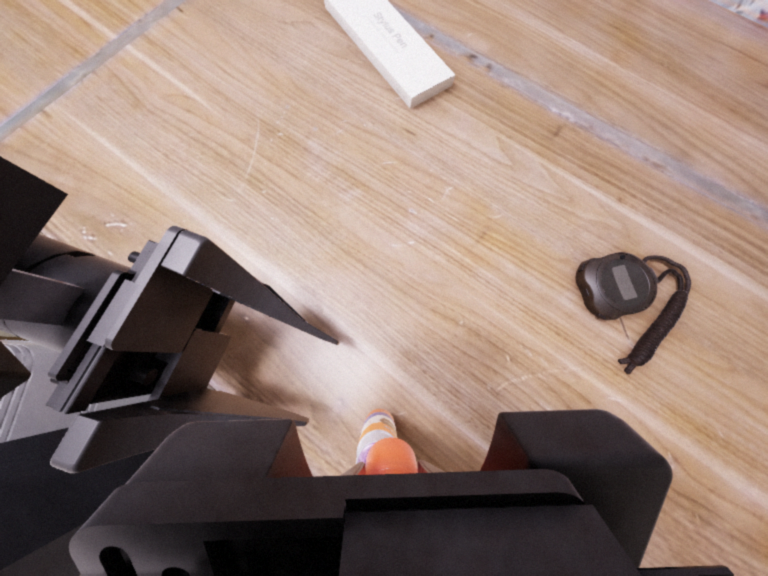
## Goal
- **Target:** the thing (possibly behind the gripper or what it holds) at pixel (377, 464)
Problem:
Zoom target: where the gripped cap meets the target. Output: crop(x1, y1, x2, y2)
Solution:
crop(340, 410, 460, 530)
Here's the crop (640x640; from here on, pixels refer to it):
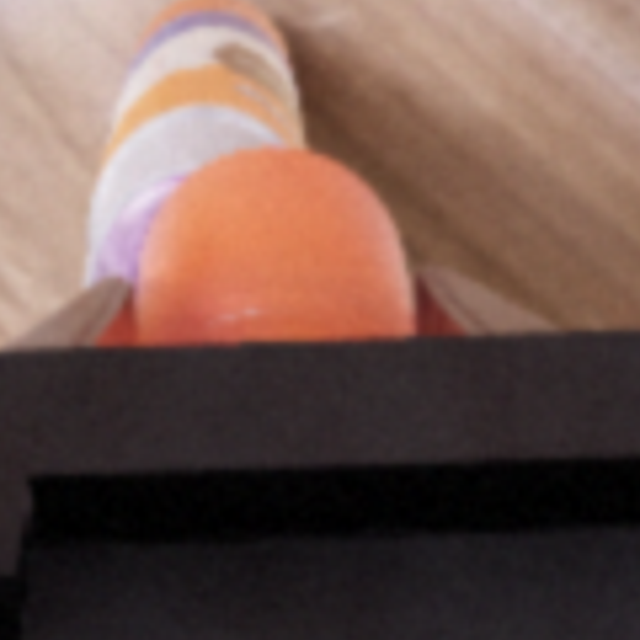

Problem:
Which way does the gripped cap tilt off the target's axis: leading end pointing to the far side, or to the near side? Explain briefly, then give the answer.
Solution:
If it were straight, the gripped cap would be seen about 18° from end-on
It's seen about 31° from end-on
Its rear end leans 31 - 18 = 13° to the far side, so its leading end points to the near side
=> near side

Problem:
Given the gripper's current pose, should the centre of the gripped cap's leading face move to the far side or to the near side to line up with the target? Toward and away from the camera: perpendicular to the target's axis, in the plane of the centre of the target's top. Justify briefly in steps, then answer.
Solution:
Leading end at [271, 279], target at [201, 292]
Gap along the axis ≈ 4.7 mm
Pushed straight on, it lands at [270, 263]
Its miss has a component of 28.2 px to the near side
Scale that way ≈ 10.71 px/mm
Offset = 28.2 / 10.71 = 2.6 mm
=> far side
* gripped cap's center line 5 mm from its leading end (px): [273, 310]
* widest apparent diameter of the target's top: 264 px
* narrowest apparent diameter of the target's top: 235 px
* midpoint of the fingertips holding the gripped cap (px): [263, 313]
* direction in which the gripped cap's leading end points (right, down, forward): [0.00, 0.01, 1.00]
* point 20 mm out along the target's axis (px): [197, 374]
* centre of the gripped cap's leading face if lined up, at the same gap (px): [200, 310]
